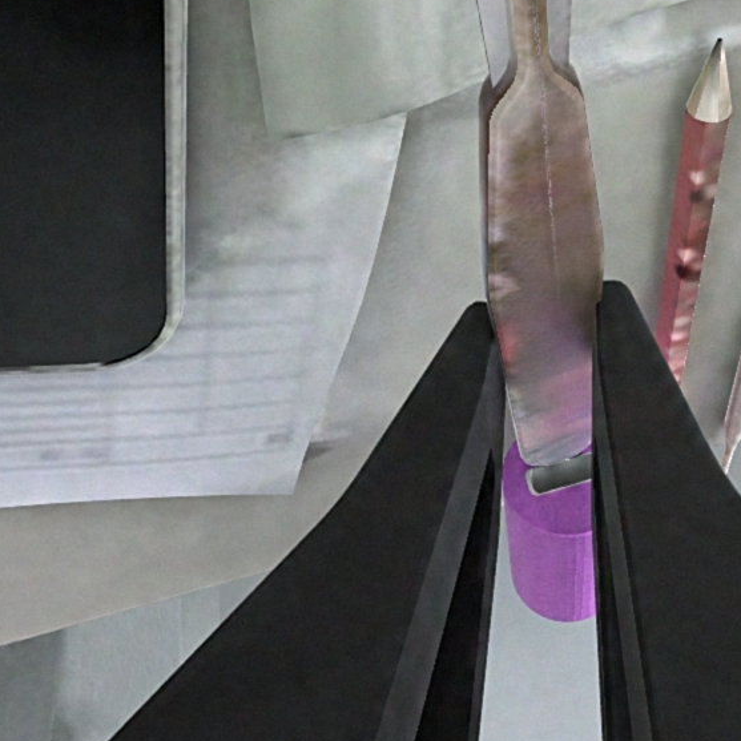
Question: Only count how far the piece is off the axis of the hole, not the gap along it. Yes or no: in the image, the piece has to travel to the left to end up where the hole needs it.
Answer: No

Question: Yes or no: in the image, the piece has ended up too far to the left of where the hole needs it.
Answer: Yes

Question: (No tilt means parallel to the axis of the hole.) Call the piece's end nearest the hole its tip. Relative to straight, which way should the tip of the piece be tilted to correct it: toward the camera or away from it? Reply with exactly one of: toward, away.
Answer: toward

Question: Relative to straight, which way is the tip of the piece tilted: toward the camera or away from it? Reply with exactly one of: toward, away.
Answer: away

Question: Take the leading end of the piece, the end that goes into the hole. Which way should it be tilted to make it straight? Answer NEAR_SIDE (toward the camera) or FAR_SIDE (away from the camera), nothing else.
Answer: NEAR_SIDE

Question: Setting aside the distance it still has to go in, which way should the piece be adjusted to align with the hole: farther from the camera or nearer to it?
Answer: Farther

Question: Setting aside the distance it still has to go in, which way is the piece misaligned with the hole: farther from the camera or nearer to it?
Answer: Nearer

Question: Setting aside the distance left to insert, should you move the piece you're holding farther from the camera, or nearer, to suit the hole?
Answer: Farther

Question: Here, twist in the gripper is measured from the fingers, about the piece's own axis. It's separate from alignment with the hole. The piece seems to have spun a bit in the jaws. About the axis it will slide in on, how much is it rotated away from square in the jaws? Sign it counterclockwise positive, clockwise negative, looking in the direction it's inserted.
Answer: 18.4°

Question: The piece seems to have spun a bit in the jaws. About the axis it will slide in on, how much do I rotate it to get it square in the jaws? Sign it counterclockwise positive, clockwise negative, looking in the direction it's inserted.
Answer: -18.4°

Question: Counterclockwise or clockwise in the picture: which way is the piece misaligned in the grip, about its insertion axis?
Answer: counterclockwise
